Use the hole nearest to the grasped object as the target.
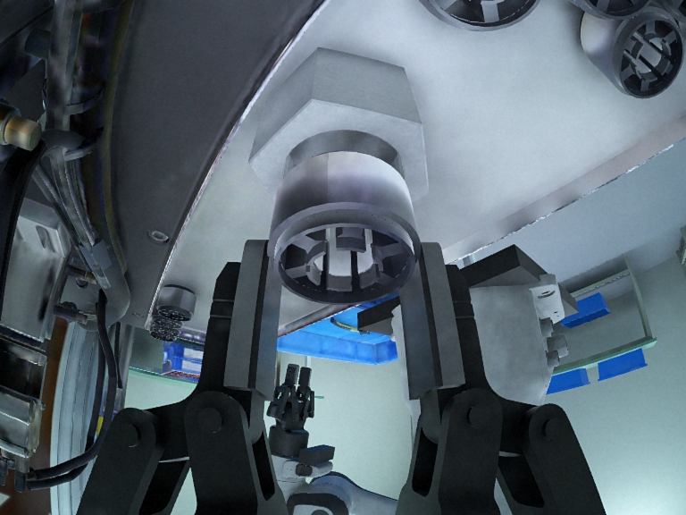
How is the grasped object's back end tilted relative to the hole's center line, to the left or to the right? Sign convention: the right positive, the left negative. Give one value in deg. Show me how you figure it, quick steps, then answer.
Leading end at (342,198)
20 mm back along its center line: (344,257)
If it were straight, that would be at (343,263)
The difference has a component of 1.2 px to the right
At about 4.24 px/mm, that's 1.2 / 4.24 = 0.3 mm
Its back end leans asin(0.3 / 20) = 1° that way, so its leading end points to the left
So: 1

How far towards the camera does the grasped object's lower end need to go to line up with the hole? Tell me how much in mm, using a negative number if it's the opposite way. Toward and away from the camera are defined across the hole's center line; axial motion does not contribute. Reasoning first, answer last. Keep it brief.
Leading end at (342,198), hole at (343,177)
Gap along the axis ≈ 11.7 mm
Pushed straight in, it lands at (342,168)
Its miss has a component of 9.4 px nearer to the camera
Scale that way ≈ 2.29 px/mm
Offset = 9.4 / 2.29 = 4.1 mm
So: -4.1

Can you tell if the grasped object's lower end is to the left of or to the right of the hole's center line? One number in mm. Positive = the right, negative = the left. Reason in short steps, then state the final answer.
Leading end at (342,198), hole at (343,177)
Gap along the axis ≈ 11.7 mm
Pushed straight in, it lands at (342,168)
Its miss has a component of 1.0 px to the left
Scale that way ≈ 3.32 px/mm
Offset = 1.0 / 3.32 = 0.3 mm
So: -0.3

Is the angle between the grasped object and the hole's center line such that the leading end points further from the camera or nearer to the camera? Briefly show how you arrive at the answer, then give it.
Leading end at (342,198)
20 mm back along its center line: (344,257)
If it were straight, that would be at (343,263)
The difference has a component of 5.5 px nearer to the camera
At about 2.01 px/mm, that's 5.5 / 2.01 = 2.7 mm
Its back end leans asin(2.7 / 20) = 8° that way, so its leading end points further from the camera
So: further

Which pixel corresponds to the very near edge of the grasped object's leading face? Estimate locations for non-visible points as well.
(342,150)

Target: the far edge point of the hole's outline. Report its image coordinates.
(343,214)

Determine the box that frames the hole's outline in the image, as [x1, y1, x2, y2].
[282, 129, 405, 214]

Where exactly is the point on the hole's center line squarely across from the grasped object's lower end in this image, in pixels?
(343,207)
